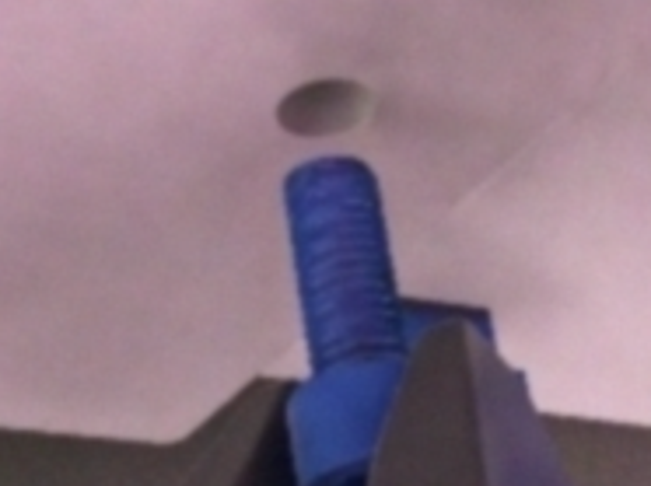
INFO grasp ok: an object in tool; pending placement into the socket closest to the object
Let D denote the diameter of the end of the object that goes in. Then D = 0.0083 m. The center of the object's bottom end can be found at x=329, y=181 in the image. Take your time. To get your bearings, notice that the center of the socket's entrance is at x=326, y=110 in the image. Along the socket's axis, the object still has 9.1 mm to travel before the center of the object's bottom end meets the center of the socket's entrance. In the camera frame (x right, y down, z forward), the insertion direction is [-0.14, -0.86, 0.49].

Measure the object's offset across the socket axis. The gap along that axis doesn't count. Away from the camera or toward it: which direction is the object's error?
Toward the camera.
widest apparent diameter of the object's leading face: 96 px
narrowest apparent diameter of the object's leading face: 51 px
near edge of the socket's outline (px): x=321, y=81
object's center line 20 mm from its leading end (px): x=367, y=388
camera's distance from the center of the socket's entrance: 13.5 cm
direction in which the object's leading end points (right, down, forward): [-0.15, -0.85, 0.50]
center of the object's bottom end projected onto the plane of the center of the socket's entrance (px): x=315, y=96
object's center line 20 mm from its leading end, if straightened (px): x=364, y=390
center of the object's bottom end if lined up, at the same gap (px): x=340, y=193
